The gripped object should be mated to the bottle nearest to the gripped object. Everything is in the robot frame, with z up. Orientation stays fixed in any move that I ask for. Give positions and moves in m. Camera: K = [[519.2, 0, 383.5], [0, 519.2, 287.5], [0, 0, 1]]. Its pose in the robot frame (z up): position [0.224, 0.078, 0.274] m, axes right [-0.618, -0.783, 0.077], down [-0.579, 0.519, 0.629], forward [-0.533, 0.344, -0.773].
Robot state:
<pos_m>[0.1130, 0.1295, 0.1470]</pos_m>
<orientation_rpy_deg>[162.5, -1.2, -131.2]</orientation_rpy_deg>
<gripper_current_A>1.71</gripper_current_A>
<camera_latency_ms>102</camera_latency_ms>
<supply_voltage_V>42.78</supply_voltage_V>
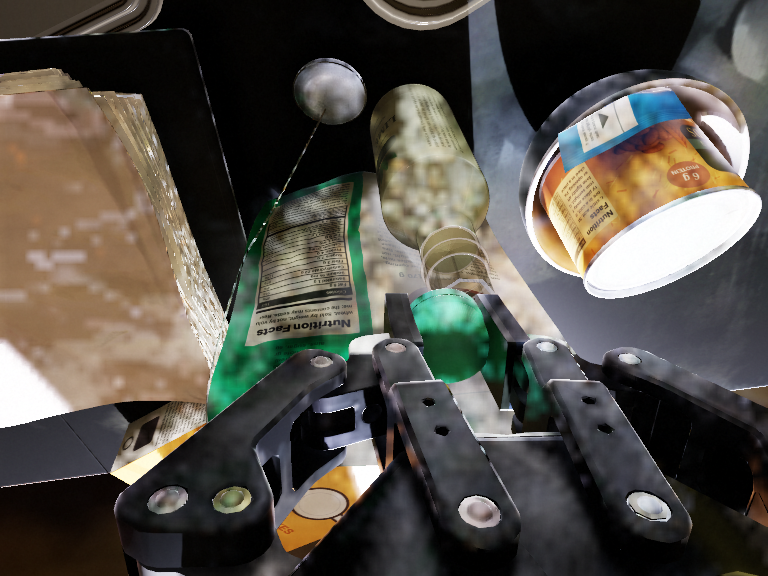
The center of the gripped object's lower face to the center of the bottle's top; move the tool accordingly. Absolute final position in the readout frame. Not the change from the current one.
[0.1063, 0.1223, 0.1375]
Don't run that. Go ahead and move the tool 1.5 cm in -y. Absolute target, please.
[0.1130, 0.1145, 0.1470]
